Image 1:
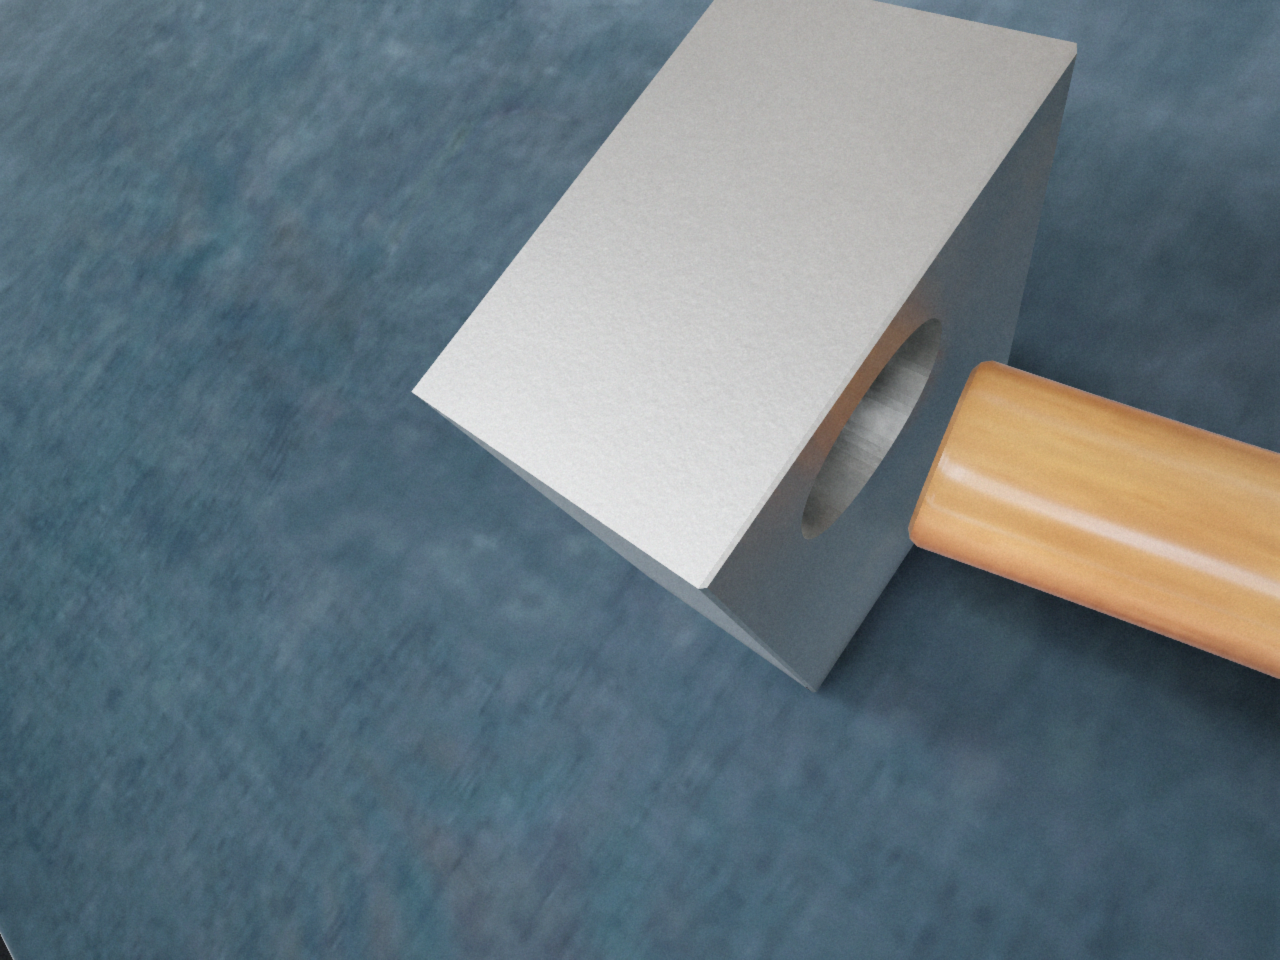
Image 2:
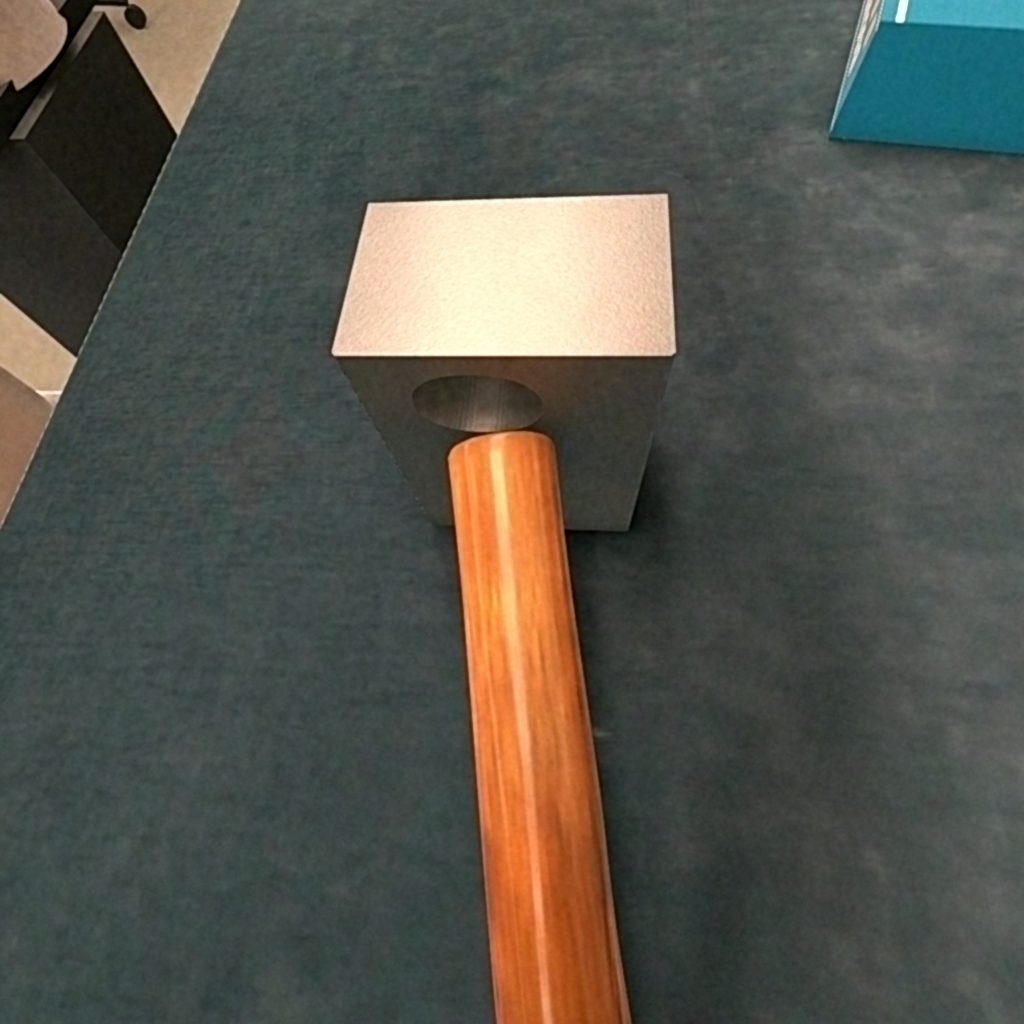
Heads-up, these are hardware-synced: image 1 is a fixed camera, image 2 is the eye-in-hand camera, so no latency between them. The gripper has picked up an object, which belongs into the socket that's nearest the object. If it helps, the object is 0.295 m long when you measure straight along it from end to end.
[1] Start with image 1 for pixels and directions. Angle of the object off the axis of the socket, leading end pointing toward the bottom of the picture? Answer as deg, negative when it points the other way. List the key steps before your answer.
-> Leading end at (939, 449)
30 mm back along its center line: (1177, 527)
If it were straight, that would be at (1166, 560)
The difference has a component of 35.6 px toward the top of the picture
At about 8.25 px/mm, that's 35.6 / 8.25 = 4.3 mm
Its rear end leans asin(4.3 / 30) = 8° that way, so its leading end points toward the bottom of the picture
Answer: 8
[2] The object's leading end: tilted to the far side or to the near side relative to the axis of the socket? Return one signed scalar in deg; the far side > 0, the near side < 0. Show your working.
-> If it were straight, the object would be seen about 80° from end-on
It's seen about 88° from end-on
Its rear end leans 88 - 80 = 8° to the far side, so its leading end points to the near side
Answer: -8
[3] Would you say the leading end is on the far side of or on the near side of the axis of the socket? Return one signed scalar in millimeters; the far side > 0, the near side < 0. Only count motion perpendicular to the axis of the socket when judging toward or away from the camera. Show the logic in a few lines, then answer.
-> Image 1: leading end at (939, 449), socket at (873, 432)
Image 2: leading end at (500, 447), socket at (477, 405)
Let g be the gap along the axis, d the offset away from image 1's camera, and s the offset downward in image 1
s ≈ -1.9 mm
In image 1 it looks 9.1 mm out along the axis: 0.97 g + 0.25 d = 9.1
In image 2 it looks 7.4 mm across the axis (right is positive): 0.53 d - 0.85 s = 7.4
Solving: g = 6.6 mm, d = 10.9 mm
Answer: 10.9
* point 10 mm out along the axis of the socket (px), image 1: (943, 467)
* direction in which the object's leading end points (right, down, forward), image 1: [-0.87, -0.35, 0.36]
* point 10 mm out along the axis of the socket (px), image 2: (473, 439)
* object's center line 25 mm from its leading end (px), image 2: (511, 535)
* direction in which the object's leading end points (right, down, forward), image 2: [-0.12, -0.94, 0.33]
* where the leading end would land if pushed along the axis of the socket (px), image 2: (502, 426)
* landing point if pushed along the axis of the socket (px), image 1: (897, 428)
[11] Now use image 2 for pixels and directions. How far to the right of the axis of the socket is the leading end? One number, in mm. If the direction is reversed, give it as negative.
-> 7.2
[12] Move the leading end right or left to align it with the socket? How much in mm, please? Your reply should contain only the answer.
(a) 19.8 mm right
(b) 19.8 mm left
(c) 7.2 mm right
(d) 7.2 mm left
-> d
